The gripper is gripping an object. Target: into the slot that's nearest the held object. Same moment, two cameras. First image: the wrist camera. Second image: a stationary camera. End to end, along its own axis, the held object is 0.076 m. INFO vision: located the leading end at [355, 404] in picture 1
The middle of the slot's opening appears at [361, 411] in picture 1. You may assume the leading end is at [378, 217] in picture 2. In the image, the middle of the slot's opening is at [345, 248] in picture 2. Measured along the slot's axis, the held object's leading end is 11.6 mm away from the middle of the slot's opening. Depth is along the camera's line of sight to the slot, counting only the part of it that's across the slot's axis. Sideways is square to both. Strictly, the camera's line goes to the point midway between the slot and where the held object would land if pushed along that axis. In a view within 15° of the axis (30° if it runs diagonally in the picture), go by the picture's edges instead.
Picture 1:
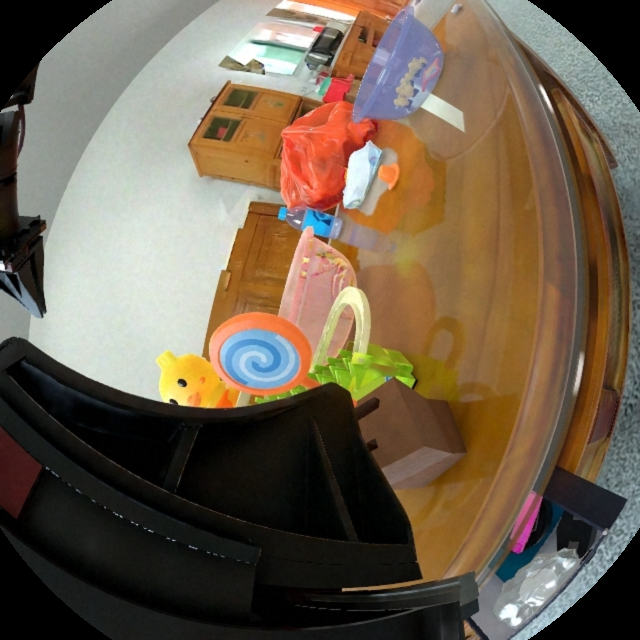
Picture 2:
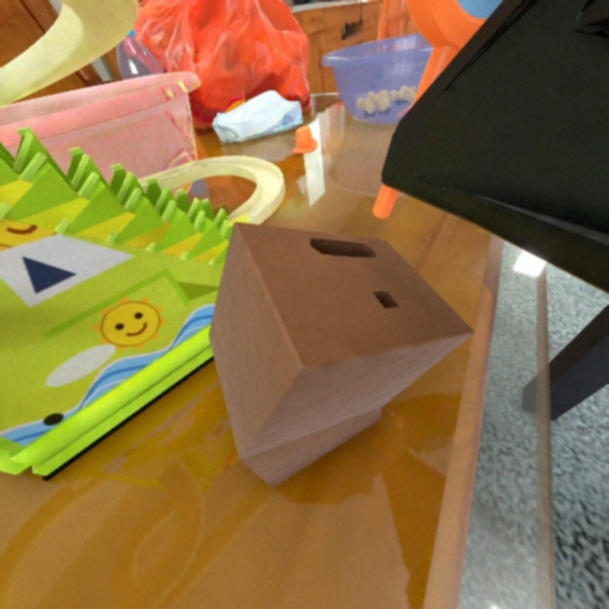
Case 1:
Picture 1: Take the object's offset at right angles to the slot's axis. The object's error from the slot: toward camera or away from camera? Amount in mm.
Toward camera, 4 mm.
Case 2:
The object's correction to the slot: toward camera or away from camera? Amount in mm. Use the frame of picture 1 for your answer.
Away from camera, 4 mm.
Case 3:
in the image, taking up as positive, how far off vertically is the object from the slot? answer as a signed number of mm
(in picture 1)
+2 mm
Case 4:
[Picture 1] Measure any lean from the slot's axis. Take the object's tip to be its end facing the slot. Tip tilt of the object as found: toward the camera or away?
As found, the tip is tilted 10.2° toward the camera.
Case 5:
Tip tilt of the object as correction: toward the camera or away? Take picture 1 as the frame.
As correction, the tip should be tilted 10.2° away from the camera.
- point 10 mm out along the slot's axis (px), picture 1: [350, 406]
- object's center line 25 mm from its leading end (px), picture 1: [316, 386]
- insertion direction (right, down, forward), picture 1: [0.68, 0.48, 0.55]
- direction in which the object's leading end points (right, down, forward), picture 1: [0.77, 0.49, 0.40]
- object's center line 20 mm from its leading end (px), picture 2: [413, 130]
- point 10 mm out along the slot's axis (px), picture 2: [362, 217]
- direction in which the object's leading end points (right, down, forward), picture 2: [-0.21, 0.77, 0.60]
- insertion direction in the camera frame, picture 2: [-0.37, 0.68, 0.63]
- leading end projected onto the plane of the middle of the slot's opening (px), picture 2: [357, 252]
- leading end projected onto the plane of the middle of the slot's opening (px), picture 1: [368, 410]
